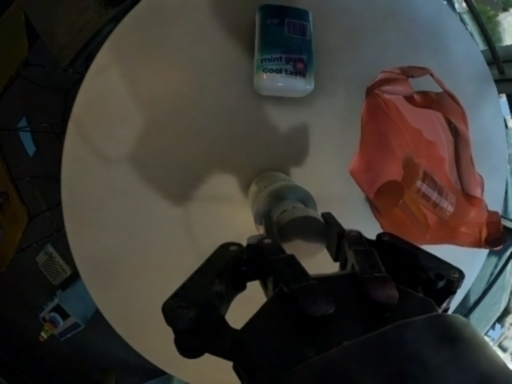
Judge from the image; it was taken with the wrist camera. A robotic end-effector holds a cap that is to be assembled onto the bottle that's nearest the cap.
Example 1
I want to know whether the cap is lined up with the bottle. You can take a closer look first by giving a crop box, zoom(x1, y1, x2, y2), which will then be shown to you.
zoom(250, 160, 350, 260)
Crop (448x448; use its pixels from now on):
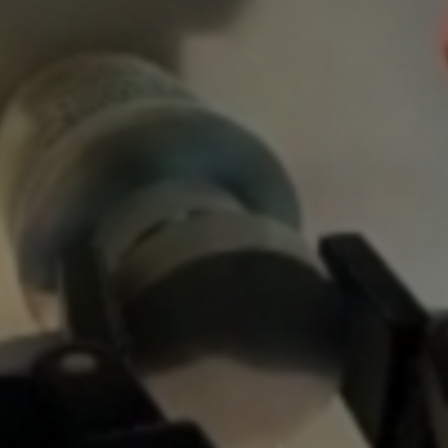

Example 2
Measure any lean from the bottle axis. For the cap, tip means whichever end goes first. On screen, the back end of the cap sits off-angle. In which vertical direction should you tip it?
Up

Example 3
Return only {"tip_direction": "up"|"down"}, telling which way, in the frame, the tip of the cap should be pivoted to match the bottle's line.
{"tip_direction": "down"}

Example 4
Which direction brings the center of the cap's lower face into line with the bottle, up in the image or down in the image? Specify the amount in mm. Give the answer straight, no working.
1.4 mm up

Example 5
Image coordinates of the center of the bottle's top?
(198, 296)

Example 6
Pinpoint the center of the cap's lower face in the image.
(215, 320)

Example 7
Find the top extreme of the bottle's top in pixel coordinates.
(202, 208)

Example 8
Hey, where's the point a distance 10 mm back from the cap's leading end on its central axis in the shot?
(228, 353)

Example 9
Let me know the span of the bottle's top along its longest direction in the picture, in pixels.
185

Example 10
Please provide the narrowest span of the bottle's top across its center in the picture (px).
160

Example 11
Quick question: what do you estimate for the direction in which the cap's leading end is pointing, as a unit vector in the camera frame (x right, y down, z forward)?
[-0.03, -0.35, 0.94]

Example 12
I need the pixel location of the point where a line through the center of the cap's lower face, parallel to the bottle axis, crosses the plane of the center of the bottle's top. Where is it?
(203, 304)

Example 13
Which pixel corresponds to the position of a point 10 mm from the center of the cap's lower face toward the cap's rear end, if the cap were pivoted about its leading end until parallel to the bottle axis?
(234, 346)
